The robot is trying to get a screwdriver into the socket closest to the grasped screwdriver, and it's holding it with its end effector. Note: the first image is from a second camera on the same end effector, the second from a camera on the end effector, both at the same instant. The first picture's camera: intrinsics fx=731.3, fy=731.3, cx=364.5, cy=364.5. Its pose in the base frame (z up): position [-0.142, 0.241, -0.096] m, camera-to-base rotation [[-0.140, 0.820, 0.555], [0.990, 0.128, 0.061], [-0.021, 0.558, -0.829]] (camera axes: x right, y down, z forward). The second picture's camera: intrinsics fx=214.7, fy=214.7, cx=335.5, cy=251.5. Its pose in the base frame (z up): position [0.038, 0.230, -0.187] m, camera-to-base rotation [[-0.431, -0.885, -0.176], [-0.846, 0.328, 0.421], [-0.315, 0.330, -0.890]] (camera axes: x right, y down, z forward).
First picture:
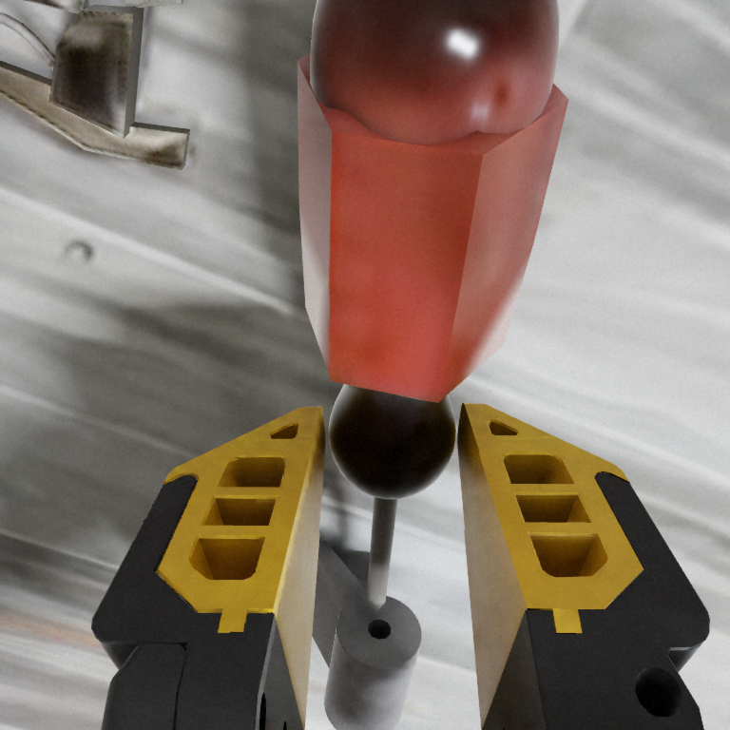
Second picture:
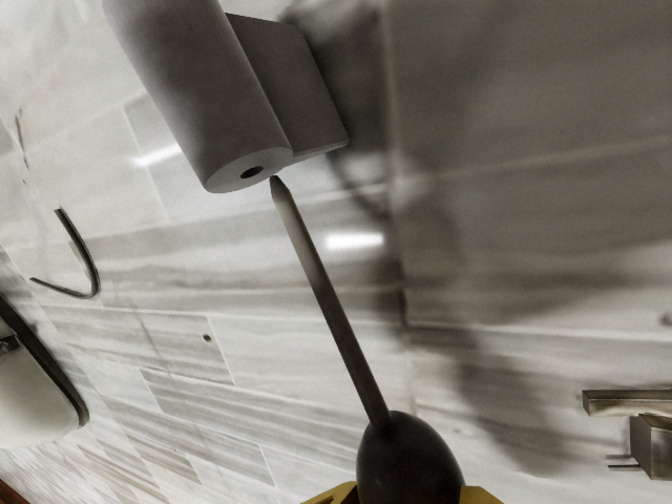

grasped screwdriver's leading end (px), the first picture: (375, 606)
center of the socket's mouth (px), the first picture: (379, 629)
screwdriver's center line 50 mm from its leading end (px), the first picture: (383, 532)
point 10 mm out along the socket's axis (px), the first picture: (383, 609)
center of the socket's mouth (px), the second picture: (252, 172)
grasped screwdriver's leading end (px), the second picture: (273, 177)
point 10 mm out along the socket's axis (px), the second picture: (268, 202)
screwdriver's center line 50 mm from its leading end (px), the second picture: (336, 320)
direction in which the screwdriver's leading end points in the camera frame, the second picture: [-0.41, -0.91, 0.10]
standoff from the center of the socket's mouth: 2.9 mm
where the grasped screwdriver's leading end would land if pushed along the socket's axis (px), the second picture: (269, 169)
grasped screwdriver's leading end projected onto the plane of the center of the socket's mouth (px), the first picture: (374, 611)

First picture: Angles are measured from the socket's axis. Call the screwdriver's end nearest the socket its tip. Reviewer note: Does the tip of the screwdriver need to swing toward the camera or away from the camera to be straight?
The tip needs to swing 15.6° toward the camera.

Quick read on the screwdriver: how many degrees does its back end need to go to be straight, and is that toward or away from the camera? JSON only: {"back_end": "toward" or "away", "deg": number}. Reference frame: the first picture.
{"back_end": "away", "deg": 15.6}

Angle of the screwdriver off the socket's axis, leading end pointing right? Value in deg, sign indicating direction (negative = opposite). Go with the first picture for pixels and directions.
2.0

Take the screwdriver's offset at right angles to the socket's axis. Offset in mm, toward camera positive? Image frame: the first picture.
-6.2 mm

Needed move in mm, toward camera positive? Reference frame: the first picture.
6.2 mm

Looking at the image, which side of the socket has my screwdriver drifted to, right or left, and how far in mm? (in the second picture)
Right, 5.1 mm

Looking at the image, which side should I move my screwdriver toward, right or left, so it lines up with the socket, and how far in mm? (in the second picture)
Left, 5.1 mm
